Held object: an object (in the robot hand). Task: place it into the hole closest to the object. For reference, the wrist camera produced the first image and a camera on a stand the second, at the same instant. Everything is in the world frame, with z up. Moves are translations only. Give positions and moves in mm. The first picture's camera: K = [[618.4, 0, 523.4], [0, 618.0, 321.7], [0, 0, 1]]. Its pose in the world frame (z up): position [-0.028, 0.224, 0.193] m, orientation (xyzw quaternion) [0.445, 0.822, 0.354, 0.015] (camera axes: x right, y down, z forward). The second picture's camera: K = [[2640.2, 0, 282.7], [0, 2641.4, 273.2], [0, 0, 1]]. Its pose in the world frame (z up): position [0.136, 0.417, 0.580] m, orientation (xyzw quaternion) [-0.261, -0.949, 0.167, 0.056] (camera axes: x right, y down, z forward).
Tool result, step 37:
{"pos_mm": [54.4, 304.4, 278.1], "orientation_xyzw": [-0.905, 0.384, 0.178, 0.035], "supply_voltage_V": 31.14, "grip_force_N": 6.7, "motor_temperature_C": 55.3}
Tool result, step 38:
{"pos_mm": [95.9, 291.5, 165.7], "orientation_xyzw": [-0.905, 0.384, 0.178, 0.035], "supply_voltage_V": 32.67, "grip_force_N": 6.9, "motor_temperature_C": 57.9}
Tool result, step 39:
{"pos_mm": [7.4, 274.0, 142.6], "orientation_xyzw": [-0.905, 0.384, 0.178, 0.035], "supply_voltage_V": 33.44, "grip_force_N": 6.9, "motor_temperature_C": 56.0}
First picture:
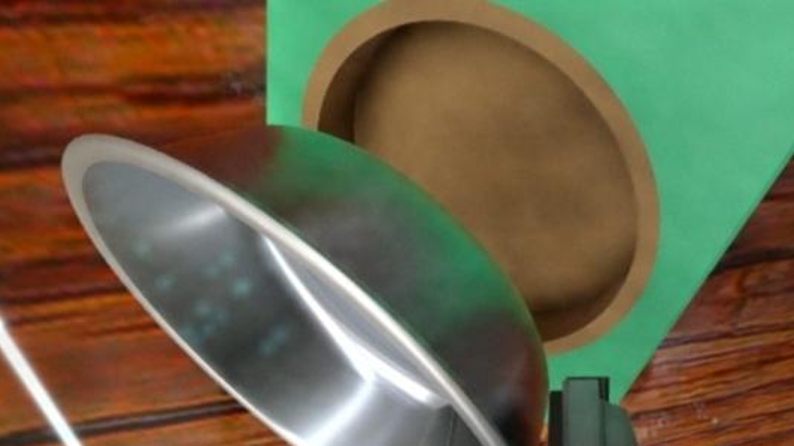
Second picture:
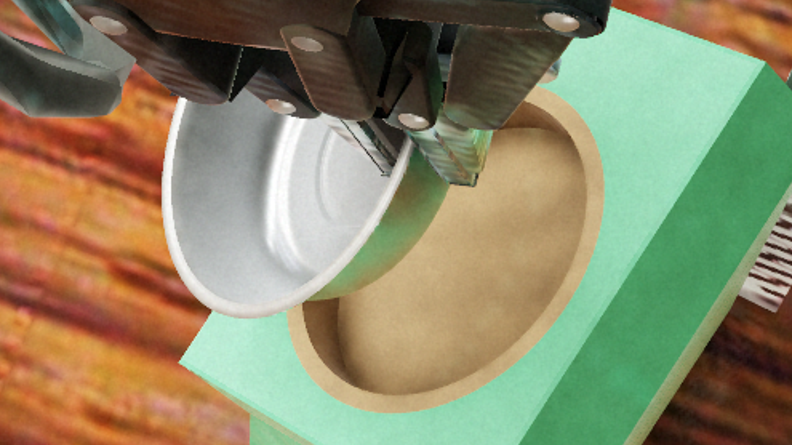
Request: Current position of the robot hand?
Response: [7.4, 274.0, 142.6]
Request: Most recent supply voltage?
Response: 33.44 V
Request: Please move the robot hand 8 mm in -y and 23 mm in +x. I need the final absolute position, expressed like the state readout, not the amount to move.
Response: [30.4, 266.0, 142.6]
